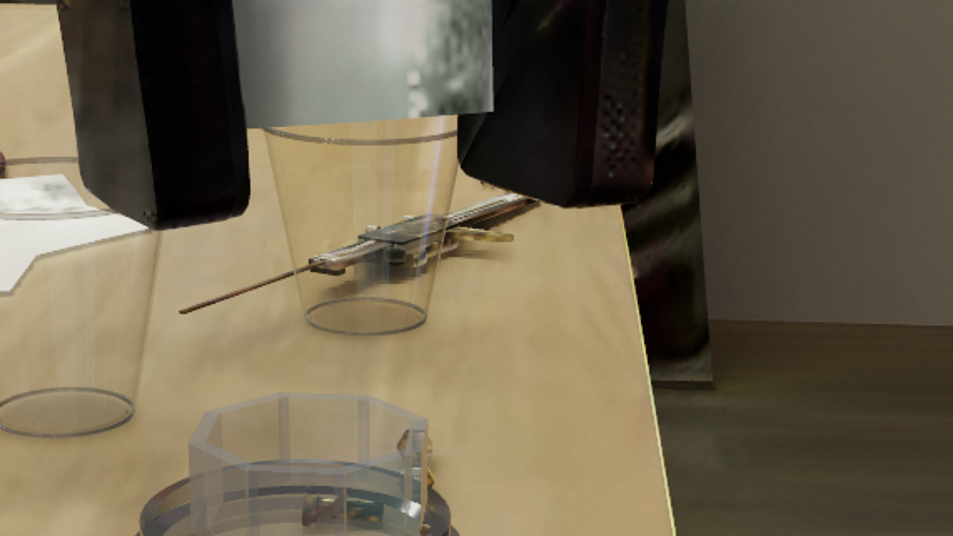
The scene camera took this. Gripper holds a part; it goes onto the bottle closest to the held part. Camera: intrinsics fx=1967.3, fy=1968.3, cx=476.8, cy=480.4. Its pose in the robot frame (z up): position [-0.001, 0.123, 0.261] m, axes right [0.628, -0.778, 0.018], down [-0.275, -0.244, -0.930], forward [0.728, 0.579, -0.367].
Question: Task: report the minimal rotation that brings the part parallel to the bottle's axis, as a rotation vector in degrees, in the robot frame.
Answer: [10, -5, 0]
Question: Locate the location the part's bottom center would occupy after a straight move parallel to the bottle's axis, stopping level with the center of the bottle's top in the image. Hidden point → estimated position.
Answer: (334, 445)
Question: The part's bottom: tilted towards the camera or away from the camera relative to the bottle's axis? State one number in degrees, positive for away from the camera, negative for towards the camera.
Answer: -11
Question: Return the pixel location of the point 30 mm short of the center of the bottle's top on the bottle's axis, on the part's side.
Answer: (305, 84)
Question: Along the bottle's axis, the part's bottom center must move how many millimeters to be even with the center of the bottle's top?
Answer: 27.7 mm
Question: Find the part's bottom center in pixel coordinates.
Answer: (332, 121)
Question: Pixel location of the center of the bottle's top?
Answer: (310, 430)
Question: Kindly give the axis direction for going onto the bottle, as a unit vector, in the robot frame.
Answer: [0.00, 0.00, -1.00]
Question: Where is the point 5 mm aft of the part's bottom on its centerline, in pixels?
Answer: (327, 57)
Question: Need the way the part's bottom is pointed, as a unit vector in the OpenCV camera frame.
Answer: [0.06, 0.98, 0.20]
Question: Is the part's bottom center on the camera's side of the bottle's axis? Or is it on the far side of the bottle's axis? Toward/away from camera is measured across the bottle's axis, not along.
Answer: Camera's side
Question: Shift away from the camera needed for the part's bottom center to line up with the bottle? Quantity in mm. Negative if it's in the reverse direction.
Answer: +3.6
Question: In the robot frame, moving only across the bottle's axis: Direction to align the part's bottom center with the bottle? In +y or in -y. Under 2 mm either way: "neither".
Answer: +y
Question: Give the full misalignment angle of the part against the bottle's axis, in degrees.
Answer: 11
